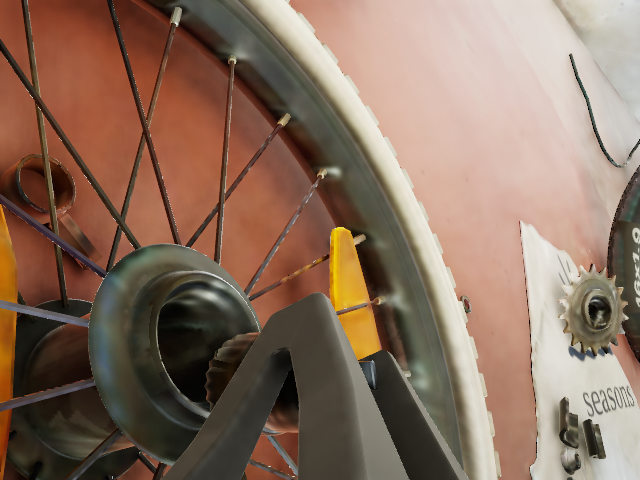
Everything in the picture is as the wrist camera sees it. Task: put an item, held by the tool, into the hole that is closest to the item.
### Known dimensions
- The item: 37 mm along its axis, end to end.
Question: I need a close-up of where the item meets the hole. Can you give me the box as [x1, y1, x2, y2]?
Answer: [40, 150, 370, 480]
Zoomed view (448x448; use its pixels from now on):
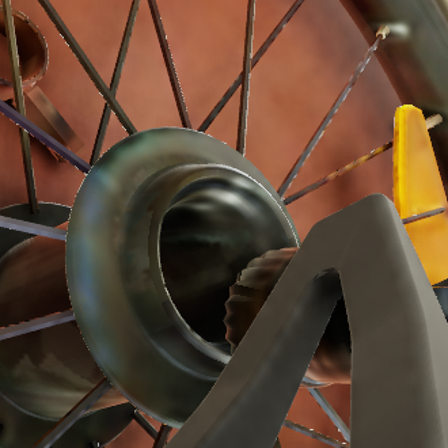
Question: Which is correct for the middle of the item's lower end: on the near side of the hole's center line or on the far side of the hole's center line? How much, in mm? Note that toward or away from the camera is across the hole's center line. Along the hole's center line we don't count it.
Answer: 3.3 mm to the near side
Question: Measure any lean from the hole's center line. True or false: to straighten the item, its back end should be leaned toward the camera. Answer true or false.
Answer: false
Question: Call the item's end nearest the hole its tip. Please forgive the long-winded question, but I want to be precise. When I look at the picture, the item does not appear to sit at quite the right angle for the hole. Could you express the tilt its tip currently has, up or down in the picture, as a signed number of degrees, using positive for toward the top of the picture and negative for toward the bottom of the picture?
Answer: +9°
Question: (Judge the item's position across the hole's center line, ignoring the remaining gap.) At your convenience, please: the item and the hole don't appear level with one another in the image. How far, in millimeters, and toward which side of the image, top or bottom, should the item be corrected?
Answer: Toward the top, 12.0 mm
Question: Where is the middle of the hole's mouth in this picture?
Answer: (234, 260)
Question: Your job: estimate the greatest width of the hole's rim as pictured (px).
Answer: 184
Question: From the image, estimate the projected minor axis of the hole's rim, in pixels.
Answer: 132
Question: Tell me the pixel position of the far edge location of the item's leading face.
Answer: (319, 301)
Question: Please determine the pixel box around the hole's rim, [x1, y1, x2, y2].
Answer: [161, 173, 299, 353]
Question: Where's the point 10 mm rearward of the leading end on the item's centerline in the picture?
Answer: (309, 316)
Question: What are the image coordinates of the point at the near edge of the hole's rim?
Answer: (165, 280)
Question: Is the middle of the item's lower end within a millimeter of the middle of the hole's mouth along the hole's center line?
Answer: no
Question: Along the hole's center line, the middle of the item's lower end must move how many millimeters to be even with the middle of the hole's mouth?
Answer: 8.0 mm
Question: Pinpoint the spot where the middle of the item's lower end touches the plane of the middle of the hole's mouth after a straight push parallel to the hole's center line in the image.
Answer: (242, 326)
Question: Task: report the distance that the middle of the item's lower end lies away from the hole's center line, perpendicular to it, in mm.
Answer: 12.4
